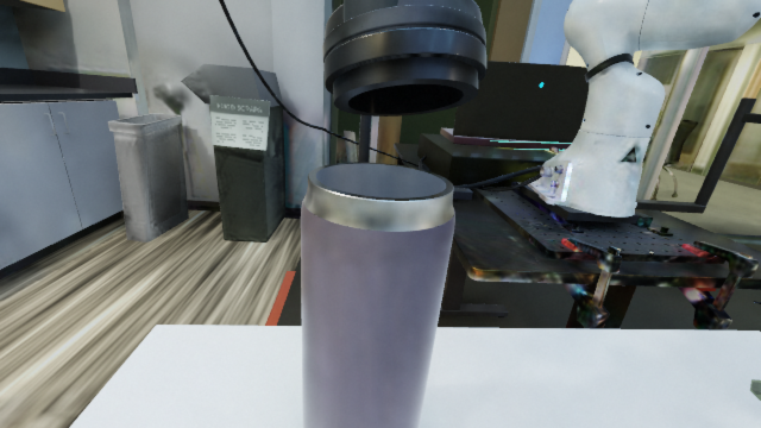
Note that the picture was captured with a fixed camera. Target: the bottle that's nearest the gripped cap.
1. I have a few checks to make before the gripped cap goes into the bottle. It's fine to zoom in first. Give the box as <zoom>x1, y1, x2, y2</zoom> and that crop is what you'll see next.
<zoom>210, 0, 580, 370</zoom>
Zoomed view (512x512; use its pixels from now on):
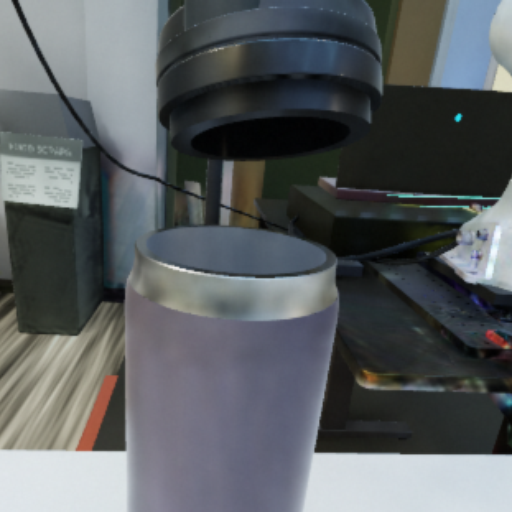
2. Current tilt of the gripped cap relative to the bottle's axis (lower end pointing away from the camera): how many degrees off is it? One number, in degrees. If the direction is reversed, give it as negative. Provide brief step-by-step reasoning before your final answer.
If it were straight, the gripped cap would be seen about 89° from end-on
It's seen about 103° from end-on
Its top leans 103 - 89 = 14° further from the camera, so its lower end points nearer to the camera
Final answer: -14
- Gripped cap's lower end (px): (269, 140)
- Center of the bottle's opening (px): (236, 246)
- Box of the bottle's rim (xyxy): [145, 226, 326, 274]
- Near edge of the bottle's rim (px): (231, 273)
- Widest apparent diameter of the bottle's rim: 182 px
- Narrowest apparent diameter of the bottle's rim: 46 px
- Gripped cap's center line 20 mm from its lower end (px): (266, 82)
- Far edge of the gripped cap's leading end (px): (268, 160)
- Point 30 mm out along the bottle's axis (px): (243, 167)
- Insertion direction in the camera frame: [-0.08, 0.93, 0.35]
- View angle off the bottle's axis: 76°
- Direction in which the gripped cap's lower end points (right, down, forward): [0.05, 0.99, 0.10]
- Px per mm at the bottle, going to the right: 2.5
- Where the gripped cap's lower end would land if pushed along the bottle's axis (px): (258, 249)
